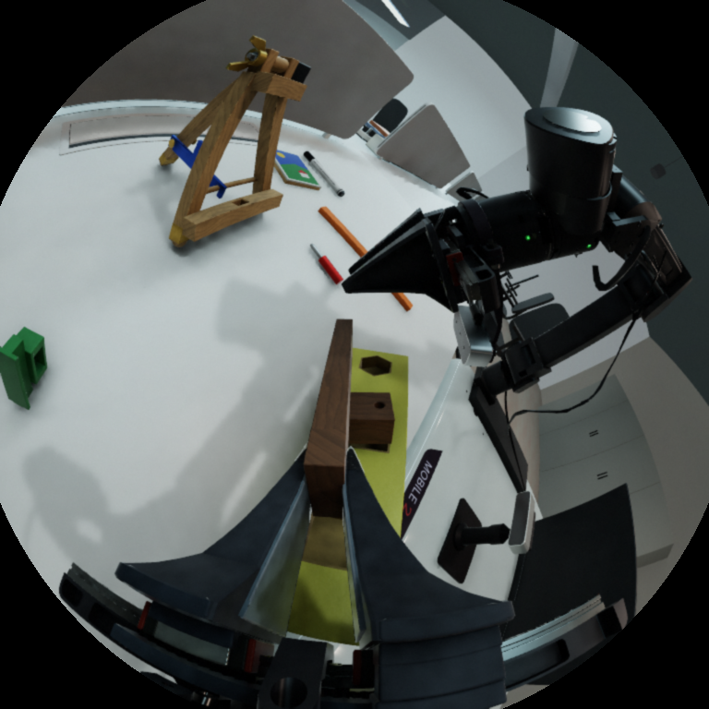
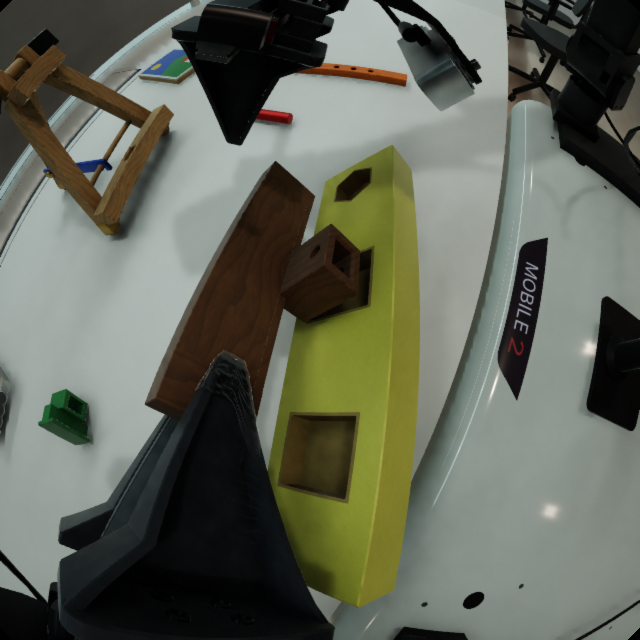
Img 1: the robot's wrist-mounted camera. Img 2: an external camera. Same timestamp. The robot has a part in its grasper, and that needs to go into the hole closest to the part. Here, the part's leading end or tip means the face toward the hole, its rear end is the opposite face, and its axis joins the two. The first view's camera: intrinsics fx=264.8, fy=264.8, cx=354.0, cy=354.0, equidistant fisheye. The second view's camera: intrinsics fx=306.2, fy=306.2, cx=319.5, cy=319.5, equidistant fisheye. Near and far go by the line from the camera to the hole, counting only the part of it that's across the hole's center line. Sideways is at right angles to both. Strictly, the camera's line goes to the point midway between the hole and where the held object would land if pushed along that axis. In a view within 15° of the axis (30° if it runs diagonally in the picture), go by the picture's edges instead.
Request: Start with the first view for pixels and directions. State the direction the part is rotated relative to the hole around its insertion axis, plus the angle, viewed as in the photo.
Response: counterclockwise, 9°
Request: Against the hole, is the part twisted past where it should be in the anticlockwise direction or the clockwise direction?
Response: anticlockwise
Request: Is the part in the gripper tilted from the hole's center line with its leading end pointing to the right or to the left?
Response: right
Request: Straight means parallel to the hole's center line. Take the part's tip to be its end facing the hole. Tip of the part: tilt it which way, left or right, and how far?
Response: 4° to the left
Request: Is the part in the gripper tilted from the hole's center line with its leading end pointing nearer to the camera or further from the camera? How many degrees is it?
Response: nearer, 8 degrees
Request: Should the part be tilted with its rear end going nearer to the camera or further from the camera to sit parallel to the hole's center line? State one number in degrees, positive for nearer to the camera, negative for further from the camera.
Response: 8
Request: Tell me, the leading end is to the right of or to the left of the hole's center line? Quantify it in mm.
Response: right, 1 mm
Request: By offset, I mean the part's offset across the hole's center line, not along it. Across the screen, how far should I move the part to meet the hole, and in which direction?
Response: 1 mm to the left
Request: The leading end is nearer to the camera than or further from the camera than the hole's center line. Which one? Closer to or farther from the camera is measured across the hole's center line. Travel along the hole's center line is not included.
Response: nearer
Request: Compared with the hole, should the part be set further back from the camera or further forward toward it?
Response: Further back
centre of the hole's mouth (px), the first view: (363, 429)
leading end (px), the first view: (365, 429)
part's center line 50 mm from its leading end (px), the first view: (368, 360)
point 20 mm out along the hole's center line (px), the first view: (366, 408)
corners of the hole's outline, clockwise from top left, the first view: (342, 409), (390, 417), (387, 451), (333, 442)
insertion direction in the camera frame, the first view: [-0.07, 0.83, 0.55]
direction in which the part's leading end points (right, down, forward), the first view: [-0.01, 0.90, 0.43]
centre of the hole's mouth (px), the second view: (339, 285)
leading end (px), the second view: (332, 286)
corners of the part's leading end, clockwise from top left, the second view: (312, 280), (360, 251), (358, 295), (304, 323)
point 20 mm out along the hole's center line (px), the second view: (311, 263)
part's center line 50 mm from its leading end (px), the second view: (246, 217)
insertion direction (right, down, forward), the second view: [0.66, 0.42, 0.62]
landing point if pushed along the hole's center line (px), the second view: (340, 292)
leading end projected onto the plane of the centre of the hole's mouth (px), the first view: (364, 434)
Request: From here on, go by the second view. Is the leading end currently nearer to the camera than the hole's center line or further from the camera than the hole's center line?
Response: nearer
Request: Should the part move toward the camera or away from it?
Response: away
